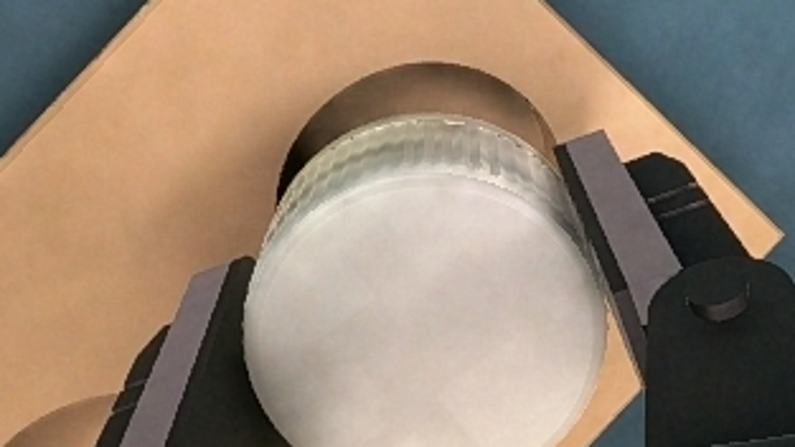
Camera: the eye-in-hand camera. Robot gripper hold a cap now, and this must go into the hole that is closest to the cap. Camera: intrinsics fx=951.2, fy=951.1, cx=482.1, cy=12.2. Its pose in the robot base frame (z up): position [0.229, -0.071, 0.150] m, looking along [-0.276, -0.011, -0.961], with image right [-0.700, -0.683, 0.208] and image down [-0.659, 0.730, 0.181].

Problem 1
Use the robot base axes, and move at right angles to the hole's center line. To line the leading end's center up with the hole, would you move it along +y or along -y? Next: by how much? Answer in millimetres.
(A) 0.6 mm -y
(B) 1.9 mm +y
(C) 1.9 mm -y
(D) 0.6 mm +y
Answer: C
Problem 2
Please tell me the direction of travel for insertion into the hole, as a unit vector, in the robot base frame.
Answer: [0.00, 0.00, -1.00]
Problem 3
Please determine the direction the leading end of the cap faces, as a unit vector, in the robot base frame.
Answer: [-0.10, -0.13, -0.99]
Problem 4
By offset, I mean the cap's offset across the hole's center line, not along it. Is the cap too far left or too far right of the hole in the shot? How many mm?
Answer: Left, 2.5 mm
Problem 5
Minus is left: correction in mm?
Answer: 2.5 mm
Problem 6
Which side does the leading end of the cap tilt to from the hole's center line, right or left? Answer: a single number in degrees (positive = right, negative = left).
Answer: 9.2
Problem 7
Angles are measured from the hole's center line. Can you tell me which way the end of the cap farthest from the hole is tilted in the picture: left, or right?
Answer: Left
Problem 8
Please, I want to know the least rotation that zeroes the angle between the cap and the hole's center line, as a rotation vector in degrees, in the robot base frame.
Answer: [7, -6, 0]
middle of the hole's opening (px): (425, 204)
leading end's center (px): (428, 264)
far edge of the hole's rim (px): (471, 328)
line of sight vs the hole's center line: 23.5 degrees
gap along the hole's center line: 19.9 mm
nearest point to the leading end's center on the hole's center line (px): (448, 262)
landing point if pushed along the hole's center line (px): (408, 206)
